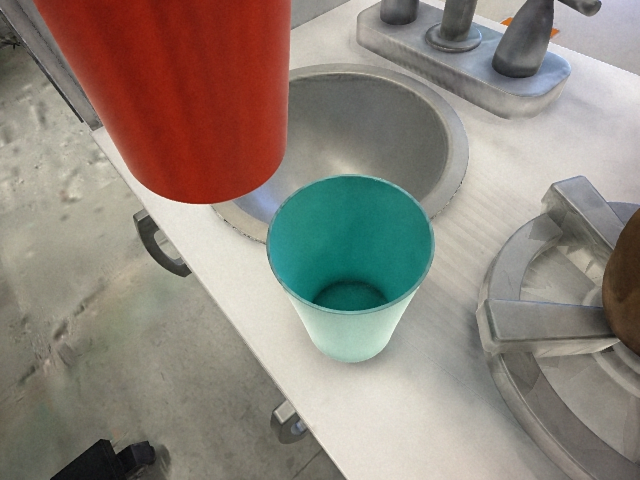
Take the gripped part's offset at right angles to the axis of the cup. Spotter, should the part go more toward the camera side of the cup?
Yes
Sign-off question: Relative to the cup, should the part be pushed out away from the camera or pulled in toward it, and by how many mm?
In toward the camera, 9.2 mm
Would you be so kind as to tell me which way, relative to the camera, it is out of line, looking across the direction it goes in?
Away from the camera
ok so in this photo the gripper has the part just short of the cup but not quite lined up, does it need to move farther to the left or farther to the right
farther to the right
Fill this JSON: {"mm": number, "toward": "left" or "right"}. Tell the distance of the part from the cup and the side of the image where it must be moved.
{"mm": 29.2, "toward": "right"}
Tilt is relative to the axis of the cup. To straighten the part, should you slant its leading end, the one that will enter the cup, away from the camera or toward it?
toward
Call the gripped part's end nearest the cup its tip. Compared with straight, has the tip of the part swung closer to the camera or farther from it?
farther
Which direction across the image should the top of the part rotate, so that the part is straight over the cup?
Left
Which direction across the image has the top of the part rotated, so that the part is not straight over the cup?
Right
